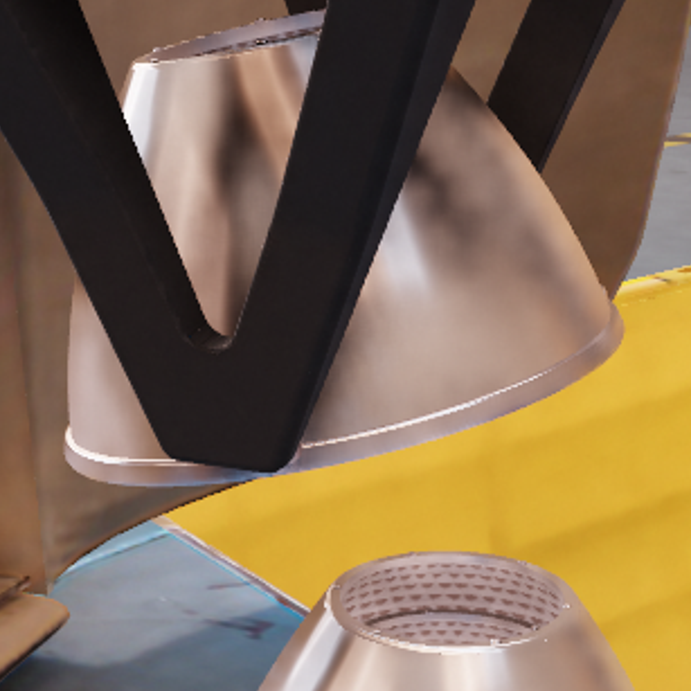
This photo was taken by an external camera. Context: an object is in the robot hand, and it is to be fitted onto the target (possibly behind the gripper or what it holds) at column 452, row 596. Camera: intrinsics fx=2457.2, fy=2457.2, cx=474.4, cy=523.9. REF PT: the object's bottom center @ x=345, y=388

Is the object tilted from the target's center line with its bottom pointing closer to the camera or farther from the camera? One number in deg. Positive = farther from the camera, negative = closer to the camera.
-4

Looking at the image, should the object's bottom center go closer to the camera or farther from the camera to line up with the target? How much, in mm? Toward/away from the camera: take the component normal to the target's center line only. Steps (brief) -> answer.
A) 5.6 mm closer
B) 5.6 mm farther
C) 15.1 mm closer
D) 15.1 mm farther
Bottom at x=345, y=388, target at x=452, y=596
Gap along the axis ≈ 25.7 mm
Pushed straight on, it lands at x=343, y=577
Its miss has a component of 17.1 px farther from the camera
Scale that way ≈ 3.04 px/mm
Offset = 17.1 / 3.04 = 5.6 mm
Answer: A

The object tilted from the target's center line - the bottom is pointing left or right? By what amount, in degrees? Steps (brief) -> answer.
Bottom at x=345, y=388
30 mm back along its center line: x=290, y=153
If it were straight, that would be at x=347, y=151
The difference has a component of 58.6 px left
At about 8.27 px/mm, that's 58.6 / 8.27 = 7.1 mm
Its upper end leans asin(7.1 / 30) = 14° that way, so its bottom points right
Answer: 14 degrees right
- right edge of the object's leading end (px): x=624, y=328
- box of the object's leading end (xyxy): [66, 303, 625, 487]
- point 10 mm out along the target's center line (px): x=454, y=523
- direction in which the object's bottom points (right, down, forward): [0.21, 0.93, 0.29]
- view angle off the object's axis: 77 degrees
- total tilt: 14 degrees
